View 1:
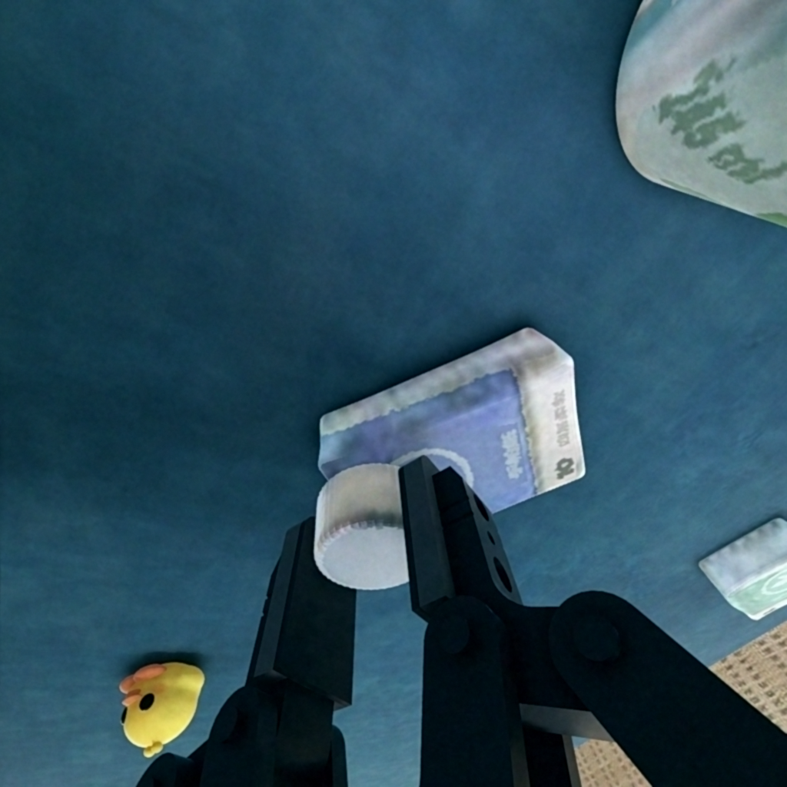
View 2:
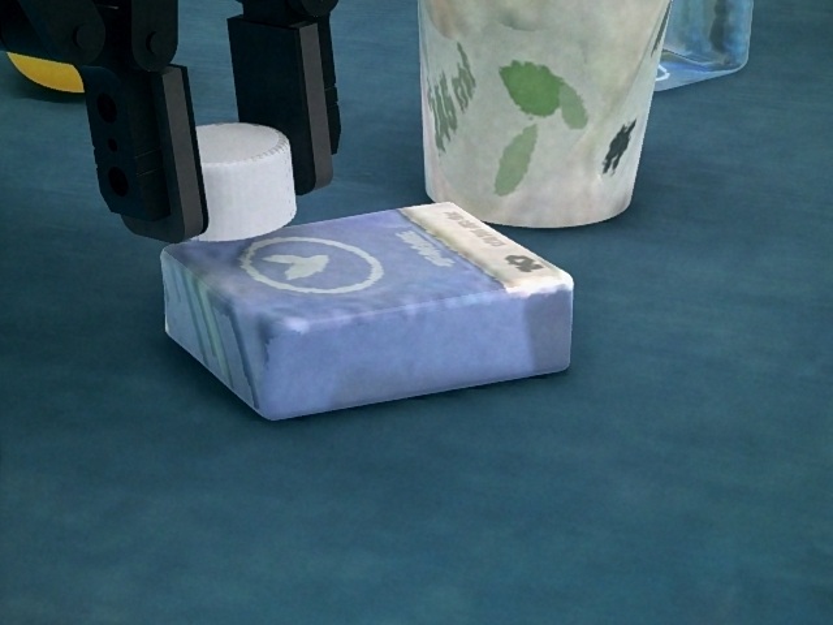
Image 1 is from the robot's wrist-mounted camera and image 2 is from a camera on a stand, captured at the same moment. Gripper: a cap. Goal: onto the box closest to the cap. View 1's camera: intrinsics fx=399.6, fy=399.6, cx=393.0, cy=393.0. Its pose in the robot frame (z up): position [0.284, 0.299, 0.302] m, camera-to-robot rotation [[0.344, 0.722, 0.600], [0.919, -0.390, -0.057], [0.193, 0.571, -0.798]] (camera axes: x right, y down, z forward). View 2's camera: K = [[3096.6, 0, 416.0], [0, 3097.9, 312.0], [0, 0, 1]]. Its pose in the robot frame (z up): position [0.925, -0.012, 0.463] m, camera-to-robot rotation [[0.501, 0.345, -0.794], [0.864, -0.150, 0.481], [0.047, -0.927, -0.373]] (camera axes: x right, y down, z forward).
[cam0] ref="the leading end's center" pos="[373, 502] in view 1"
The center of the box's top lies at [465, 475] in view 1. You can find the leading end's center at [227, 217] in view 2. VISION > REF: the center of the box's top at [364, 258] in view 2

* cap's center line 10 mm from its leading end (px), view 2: [223, 173]
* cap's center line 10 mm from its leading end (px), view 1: [375, 533]
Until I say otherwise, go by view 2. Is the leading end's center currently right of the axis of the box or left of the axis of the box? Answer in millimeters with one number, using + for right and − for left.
-29.9
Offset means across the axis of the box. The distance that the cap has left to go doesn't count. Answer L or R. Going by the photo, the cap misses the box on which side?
L
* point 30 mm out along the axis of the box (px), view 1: [506, 565]
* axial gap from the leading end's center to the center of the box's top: 8.3 mm
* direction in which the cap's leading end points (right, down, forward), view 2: [0.06, 0.92, 0.38]
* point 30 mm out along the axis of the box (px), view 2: [370, 126]
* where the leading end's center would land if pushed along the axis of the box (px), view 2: [226, 252]
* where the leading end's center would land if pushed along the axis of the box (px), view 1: [369, 479]
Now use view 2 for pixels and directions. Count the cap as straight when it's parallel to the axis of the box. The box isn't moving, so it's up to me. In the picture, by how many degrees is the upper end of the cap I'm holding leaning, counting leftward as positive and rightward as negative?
6°
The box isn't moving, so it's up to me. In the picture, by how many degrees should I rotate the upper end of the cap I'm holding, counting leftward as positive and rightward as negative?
-6°
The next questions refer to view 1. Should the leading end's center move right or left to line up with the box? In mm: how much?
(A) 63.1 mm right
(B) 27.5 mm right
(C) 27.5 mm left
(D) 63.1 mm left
B
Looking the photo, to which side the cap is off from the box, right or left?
Left
